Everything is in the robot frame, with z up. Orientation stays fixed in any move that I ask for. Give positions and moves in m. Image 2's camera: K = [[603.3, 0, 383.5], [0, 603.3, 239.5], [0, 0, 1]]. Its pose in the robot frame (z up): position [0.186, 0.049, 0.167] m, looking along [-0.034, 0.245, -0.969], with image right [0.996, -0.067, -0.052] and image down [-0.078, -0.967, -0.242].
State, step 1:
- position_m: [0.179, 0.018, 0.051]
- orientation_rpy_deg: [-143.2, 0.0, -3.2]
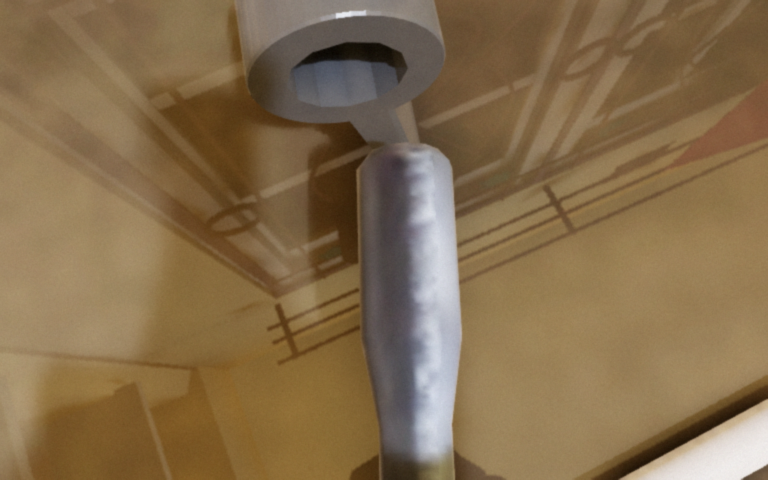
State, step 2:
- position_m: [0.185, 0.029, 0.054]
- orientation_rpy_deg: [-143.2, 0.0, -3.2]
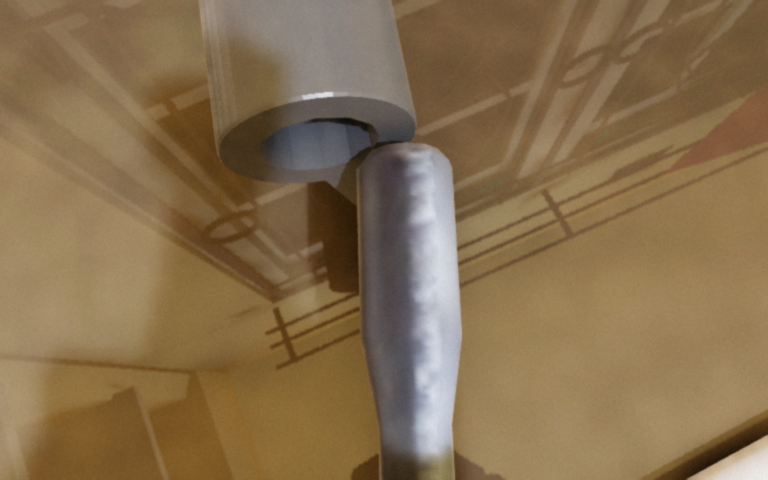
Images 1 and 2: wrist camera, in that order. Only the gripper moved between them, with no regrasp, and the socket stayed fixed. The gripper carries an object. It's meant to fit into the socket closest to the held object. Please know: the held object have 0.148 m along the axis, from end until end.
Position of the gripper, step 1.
[0.179, 0.018, 0.051]

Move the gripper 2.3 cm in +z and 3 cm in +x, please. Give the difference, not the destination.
[0.030, 0.000, 0.023]

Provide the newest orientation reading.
[-143.2, 0.0, -3.2]

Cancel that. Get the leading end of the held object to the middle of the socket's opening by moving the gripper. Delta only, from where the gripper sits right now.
[-0.015, 0.002, 0.003]
